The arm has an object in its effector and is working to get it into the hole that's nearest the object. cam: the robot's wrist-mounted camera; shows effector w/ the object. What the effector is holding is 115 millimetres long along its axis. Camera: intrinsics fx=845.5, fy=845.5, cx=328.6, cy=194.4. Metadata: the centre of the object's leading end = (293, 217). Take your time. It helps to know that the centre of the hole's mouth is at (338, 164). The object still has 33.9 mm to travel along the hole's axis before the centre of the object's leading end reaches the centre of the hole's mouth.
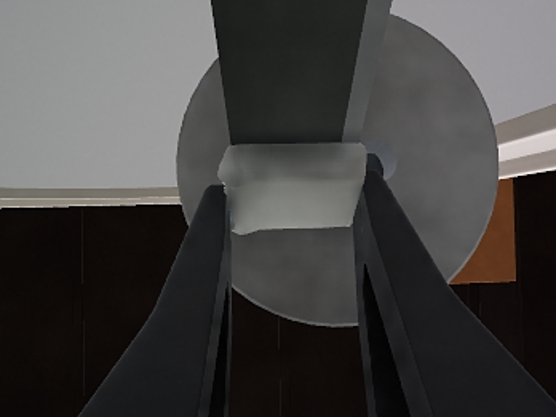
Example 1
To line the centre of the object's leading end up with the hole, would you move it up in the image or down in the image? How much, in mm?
12.1 mm up
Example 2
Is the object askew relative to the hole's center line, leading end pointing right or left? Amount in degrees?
1.7° left
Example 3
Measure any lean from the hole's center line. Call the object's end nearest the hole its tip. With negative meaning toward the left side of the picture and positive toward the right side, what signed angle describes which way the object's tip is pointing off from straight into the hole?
-1.7°
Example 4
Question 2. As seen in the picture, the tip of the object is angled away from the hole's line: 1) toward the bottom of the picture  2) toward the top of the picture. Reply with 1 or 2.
1
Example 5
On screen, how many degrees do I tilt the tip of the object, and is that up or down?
16.5°, up
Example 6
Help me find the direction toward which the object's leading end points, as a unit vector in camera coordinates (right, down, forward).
[-0.06, 0.32, 0.94]
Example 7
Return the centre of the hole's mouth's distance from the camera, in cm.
18.4 cm
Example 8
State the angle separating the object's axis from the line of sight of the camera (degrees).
17.4
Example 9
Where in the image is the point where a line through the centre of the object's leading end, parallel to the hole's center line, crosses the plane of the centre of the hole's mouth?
(295, 219)
